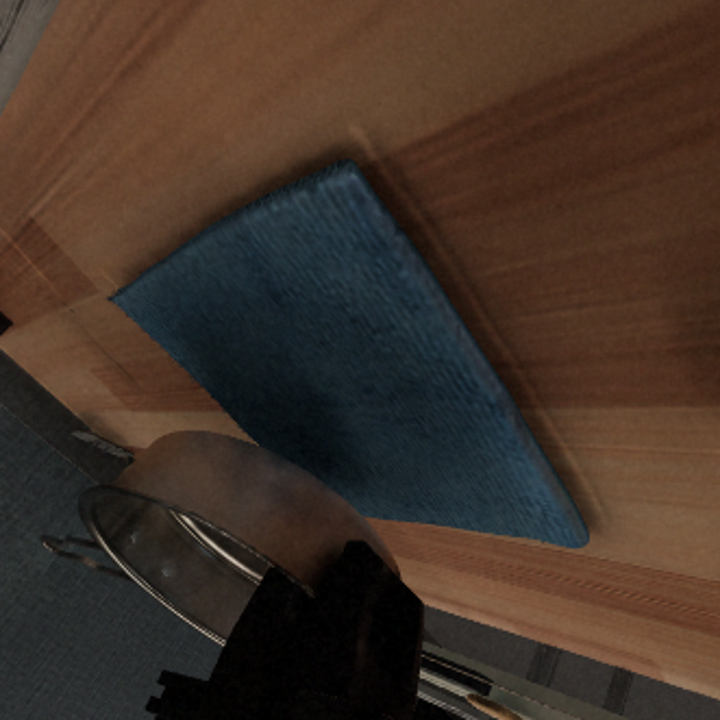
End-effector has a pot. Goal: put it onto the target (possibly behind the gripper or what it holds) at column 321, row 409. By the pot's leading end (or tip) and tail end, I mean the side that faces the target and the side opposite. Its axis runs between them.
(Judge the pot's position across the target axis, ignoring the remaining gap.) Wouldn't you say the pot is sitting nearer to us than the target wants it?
No
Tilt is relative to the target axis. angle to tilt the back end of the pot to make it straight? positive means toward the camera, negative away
-9°
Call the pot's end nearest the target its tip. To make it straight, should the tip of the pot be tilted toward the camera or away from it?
The tip should be tilted 9° toward the camera.
